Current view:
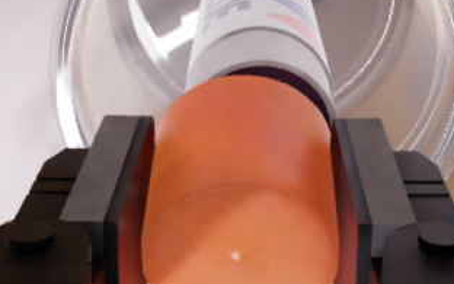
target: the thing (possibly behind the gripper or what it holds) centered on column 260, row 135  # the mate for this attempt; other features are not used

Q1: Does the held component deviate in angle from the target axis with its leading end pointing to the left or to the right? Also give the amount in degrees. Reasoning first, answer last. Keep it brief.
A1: Leading end at (243, 150)
20 mm back along its center line: (240, 237)
If it were straight, that would be at (243, 204)
The difference has a component of 3.0 px to the left
At about 7.39 px/mm, that's 3.0 / 7.39 = 0.4 mm
Its rear end leans asin(0.4 / 20) = 1° that way, so its leading end points to the right
So: 1° right
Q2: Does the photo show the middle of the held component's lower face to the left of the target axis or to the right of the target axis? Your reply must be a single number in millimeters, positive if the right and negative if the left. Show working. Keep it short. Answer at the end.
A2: Leading end at (243, 150), target at (260, 135)
Gap along the axis ≈ 7.7 mm
Pushed straight on, it lands at (243, 132)
Its miss has a component of 17.0 px to the left
Scale that way ≈ 6.25 px/mm
Offset = 17.0 / 6.25 = 2.7 mm
So: -2.7
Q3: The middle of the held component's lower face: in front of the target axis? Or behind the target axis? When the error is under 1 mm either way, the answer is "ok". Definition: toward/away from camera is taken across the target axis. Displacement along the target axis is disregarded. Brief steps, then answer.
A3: Leading end at (243, 150), target at (260, 135)
Gap along the axis ≈ 7.7 mm
Pushed straight on, it lands at (243, 132)
Its miss has a component of 3.2 px toward the viewer
Scale that way ≈ 5.92 px/mm
Offset = 3.2 / 5.92 = 0.5 mm
So: ok
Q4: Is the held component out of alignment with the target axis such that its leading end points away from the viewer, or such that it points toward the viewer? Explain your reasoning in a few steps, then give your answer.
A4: Leading end at (243, 150)
20 mm back along its center line: (240, 237)
If it were straight, that would be at (243, 204)
The difference has a component of 35.7 px away from the viewer
At about 6.87 px/mm, that's 35.7 / 6.87 = 5.2 mm
Its rear end leans asin(5.2 / 20) = 15° that way, so its leading end points toward the viewer
So: toward
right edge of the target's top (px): (339, 133)
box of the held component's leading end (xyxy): [154, 74, 332, 219]
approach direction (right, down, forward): [-0.03, -0.22, 0.98]
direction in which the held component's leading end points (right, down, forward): [-0.01, -0.46, 0.89]
